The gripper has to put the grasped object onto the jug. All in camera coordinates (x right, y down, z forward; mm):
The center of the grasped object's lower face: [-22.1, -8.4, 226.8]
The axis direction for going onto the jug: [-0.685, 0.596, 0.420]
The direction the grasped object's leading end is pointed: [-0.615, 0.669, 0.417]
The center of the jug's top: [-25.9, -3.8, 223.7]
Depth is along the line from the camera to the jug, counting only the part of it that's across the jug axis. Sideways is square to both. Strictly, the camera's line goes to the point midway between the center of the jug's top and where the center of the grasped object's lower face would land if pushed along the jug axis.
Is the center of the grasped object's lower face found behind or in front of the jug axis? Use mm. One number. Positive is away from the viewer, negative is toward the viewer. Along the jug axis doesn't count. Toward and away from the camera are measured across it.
5.4

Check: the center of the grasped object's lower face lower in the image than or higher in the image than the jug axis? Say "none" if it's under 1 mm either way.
none

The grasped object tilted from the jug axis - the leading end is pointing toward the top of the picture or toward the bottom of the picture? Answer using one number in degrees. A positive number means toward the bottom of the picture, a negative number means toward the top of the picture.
5.7
